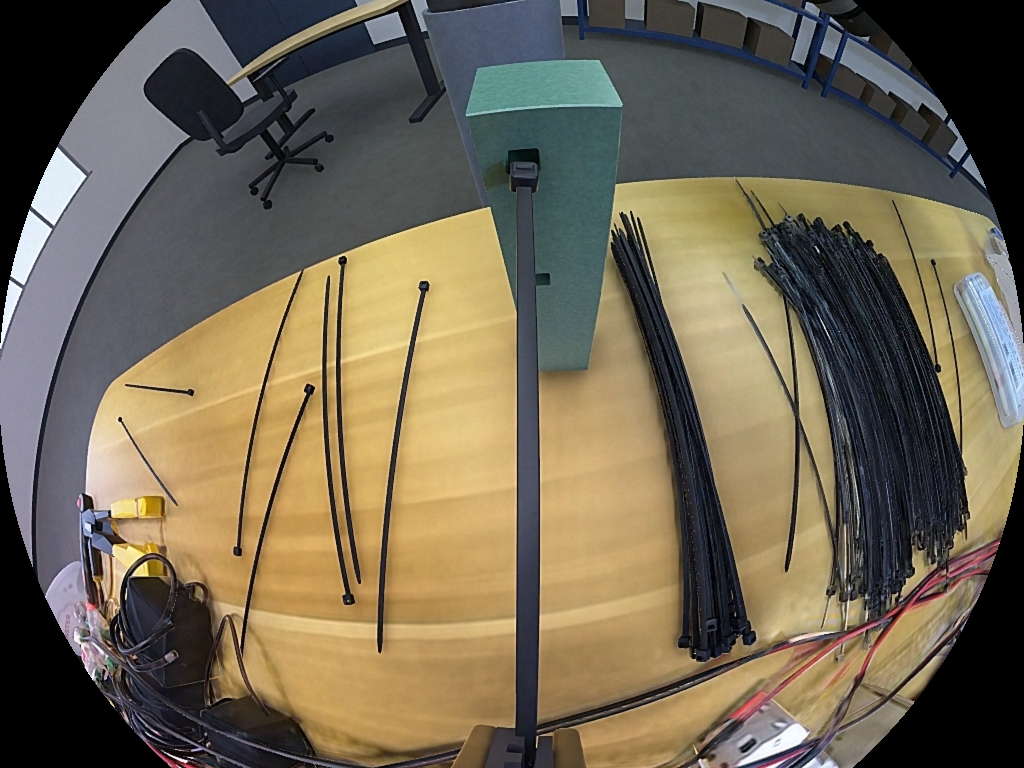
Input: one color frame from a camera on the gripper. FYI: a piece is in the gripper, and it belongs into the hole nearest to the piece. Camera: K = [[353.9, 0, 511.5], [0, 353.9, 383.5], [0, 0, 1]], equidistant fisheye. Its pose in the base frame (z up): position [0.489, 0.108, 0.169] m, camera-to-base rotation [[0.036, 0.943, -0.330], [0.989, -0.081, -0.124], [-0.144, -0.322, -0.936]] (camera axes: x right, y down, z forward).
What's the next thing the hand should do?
Roll the piece 10° anticlockwise, as seen from its tail end. Then guide it straight in.
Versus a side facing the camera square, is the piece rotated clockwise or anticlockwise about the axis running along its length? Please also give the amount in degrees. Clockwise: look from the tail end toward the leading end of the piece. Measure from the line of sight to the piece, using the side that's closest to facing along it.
5° clockwise
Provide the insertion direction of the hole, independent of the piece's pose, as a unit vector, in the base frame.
[-1.00, 0.05, 0.00]
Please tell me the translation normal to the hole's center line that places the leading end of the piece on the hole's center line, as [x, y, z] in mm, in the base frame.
[0.0, -0.4, 0.1]
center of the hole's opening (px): (521, 161)
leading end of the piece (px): (523, 168)
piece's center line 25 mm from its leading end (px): (526, 270)
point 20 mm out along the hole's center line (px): (522, 232)
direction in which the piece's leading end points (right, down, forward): [0.00, -0.95, 0.31]
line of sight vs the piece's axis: 37°
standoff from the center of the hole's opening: 2.5 mm
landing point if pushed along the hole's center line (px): (523, 161)
